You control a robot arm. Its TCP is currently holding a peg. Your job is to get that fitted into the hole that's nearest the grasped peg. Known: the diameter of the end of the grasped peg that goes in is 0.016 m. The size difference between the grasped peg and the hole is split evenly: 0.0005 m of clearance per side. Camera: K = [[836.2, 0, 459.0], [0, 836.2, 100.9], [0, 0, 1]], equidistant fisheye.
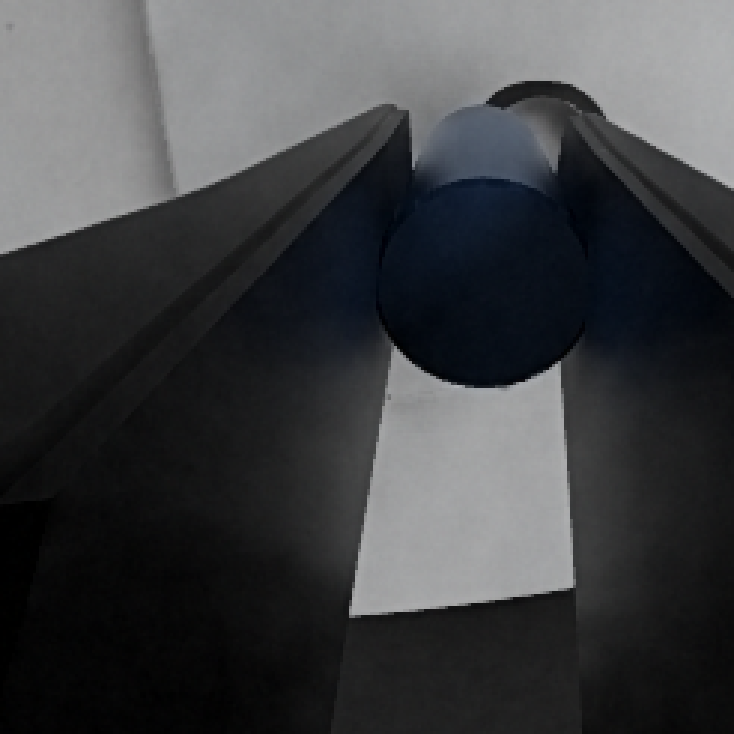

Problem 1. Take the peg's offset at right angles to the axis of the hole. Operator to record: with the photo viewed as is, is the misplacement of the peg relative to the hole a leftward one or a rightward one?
Leftward
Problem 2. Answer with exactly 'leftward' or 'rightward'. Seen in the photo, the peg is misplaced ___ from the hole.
leftward
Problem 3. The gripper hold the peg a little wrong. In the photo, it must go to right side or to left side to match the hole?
Right side
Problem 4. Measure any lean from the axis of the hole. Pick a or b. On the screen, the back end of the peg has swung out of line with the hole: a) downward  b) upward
a
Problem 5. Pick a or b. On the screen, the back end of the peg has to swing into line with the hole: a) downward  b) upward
b
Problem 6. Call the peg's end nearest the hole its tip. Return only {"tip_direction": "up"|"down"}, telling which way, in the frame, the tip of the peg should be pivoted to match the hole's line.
{"tip_direction": "down"}
